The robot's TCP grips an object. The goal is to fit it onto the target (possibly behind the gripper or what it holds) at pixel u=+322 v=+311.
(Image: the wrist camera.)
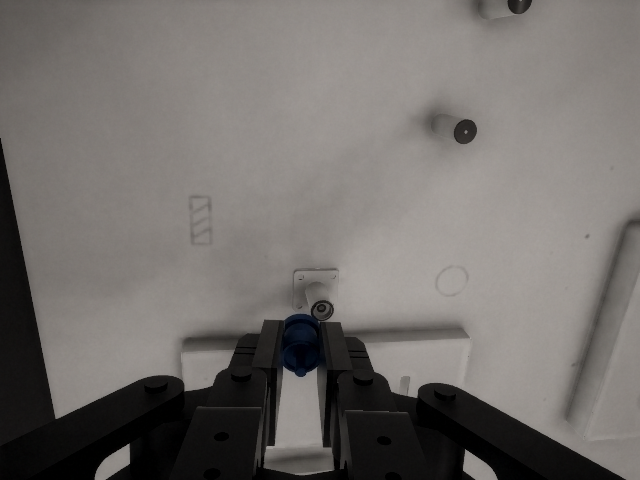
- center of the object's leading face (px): [300, 330]
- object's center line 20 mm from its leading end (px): [299, 367]
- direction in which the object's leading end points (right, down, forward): [-0.02, -0.41, 0.91]
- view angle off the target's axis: 31.7°
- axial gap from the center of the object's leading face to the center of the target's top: 1.9 mm
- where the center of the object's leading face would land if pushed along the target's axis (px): [300, 327]
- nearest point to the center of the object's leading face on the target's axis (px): [323, 314]

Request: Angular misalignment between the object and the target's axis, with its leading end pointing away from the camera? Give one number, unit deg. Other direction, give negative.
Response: -1.1

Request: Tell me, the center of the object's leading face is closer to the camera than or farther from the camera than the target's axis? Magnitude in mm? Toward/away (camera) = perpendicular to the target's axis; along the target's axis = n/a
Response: farther, 3.8 mm

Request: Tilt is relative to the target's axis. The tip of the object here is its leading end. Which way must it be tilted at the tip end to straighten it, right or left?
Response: left
